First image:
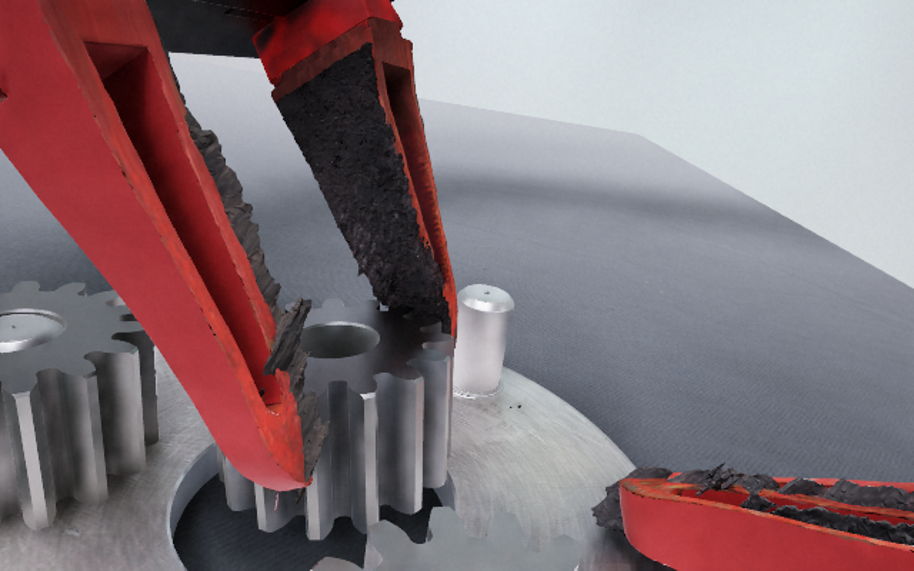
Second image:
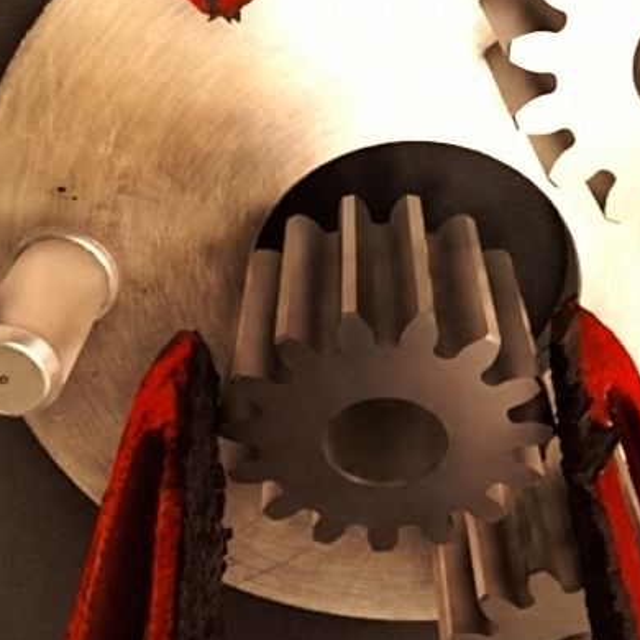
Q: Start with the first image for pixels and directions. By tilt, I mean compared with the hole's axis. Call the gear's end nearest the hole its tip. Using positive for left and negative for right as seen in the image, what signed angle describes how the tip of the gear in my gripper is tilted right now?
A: -6.0°

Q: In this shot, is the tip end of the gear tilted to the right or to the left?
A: It's tilted to the right.

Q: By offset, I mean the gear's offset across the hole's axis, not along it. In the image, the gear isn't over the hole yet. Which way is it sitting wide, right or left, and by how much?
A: Right, 3 mm

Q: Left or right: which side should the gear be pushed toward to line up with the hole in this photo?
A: left

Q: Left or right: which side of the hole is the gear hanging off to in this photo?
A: right

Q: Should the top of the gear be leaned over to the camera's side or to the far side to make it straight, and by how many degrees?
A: To the camera's side, 4.1 degrees.

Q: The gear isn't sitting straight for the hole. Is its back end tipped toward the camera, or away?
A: Away

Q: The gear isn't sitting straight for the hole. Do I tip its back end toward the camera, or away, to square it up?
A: Toward

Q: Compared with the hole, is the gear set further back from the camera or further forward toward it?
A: Further back
